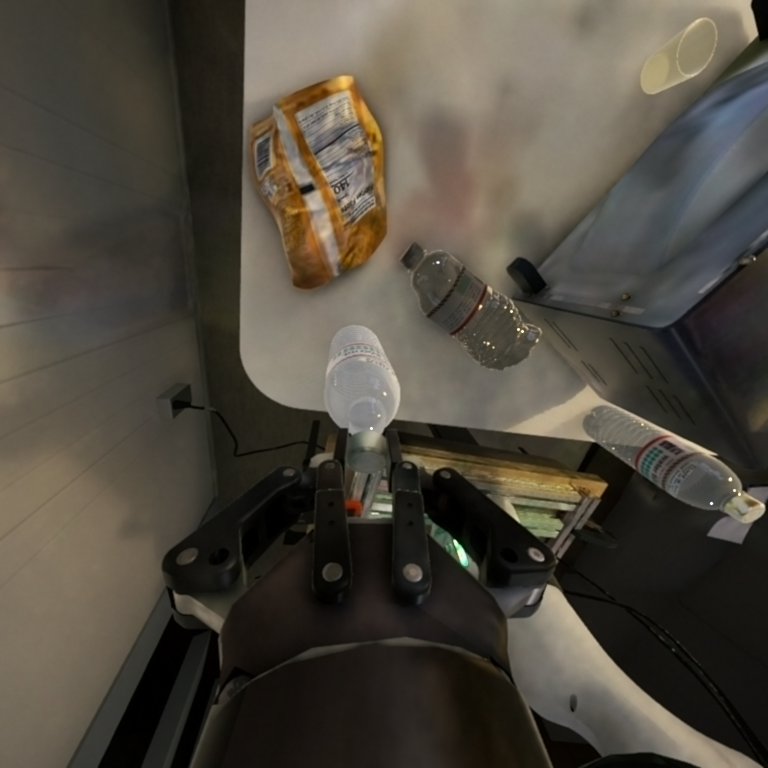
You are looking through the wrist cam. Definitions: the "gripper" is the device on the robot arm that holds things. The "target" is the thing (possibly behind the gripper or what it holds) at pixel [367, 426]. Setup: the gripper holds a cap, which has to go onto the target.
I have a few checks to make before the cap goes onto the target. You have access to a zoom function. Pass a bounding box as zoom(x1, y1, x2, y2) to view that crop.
zoom(310, 380, 410, 480)
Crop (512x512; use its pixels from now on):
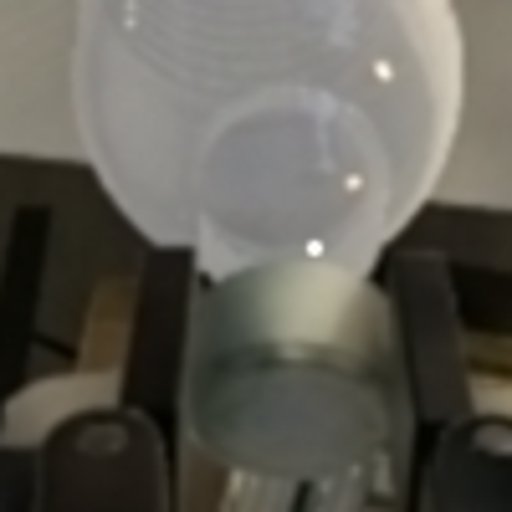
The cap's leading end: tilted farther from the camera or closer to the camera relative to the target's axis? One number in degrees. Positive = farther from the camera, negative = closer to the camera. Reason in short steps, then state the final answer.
Leading end at [294, 331]
10 mm back along its center line: [292, 395]
If it were straight, that would be at [301, 379]
The difference has a component of 16.0 px farther from the camera
At about 6.57 px/mm, that's 16.0 / 6.57 = 2.4 mm
Its rear end leans asin(2.4 / 10) = 14° that way, so its leading end points closer to the camera
Final answer: -14
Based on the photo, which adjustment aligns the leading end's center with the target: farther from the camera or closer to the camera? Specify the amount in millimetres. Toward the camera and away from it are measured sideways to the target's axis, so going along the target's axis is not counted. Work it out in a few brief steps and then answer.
Leading end at [294, 331], target at [292, 237]
Gap along the axis ≈ 6.8 mm
Pushed straight on, it lands at [290, 301]
Its miss has a component of 62.9 px farther from the camera
Scale that way ≈ 6.38 px/mm
Offset = 62.9 / 6.38 = 9.9 mm
Final answer: Closer, 9.9 mm
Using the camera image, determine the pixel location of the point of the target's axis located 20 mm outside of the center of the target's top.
[305, 327]
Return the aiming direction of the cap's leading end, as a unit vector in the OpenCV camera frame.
[-0.02, -0.62, 0.79]
